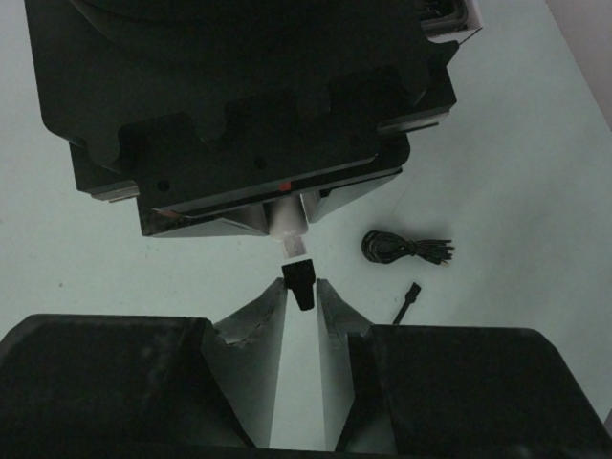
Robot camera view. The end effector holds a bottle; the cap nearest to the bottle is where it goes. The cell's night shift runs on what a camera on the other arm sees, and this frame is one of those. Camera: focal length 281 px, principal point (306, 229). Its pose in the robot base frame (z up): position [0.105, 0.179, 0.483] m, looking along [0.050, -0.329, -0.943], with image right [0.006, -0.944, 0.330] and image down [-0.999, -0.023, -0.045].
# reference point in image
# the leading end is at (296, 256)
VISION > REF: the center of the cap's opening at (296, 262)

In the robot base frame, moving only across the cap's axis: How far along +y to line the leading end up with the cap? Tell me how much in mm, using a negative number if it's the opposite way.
0
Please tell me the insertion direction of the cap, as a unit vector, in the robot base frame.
[-0.97, -0.22, 0.11]
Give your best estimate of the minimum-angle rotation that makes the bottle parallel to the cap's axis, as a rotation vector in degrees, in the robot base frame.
[0, 0, -1]
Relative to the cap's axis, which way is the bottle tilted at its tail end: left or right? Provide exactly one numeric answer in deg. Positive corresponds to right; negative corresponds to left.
-1
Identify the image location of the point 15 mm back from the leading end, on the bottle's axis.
(288, 228)
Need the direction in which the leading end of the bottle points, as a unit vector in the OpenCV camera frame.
[0.25, 0.96, -0.09]
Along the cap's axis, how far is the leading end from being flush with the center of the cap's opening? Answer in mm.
3 mm
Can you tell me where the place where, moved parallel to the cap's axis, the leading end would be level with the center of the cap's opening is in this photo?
(297, 262)
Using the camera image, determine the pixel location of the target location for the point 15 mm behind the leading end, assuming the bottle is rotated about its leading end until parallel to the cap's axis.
(289, 228)
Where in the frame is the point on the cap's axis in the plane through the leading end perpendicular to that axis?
(295, 257)
